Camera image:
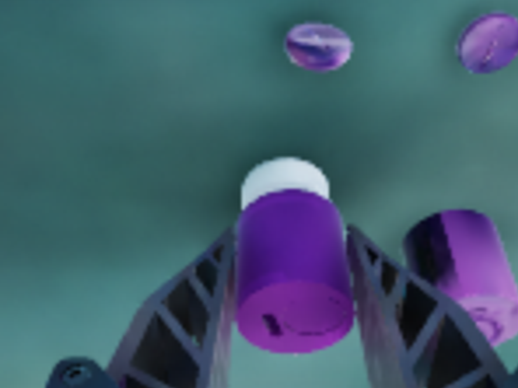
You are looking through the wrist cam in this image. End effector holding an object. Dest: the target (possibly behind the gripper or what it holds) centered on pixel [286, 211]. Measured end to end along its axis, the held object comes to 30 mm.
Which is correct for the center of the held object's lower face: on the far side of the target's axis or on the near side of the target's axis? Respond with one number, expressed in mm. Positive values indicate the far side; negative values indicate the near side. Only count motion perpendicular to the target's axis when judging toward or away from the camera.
2
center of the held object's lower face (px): (289, 228)
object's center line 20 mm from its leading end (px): (293, 286)
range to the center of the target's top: 16.8 cm
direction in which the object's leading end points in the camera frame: [-0.01, -0.74, 0.67]
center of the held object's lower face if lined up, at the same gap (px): (287, 221)
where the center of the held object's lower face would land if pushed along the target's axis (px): (288, 218)
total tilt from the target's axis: 2°
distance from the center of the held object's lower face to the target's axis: 3 mm
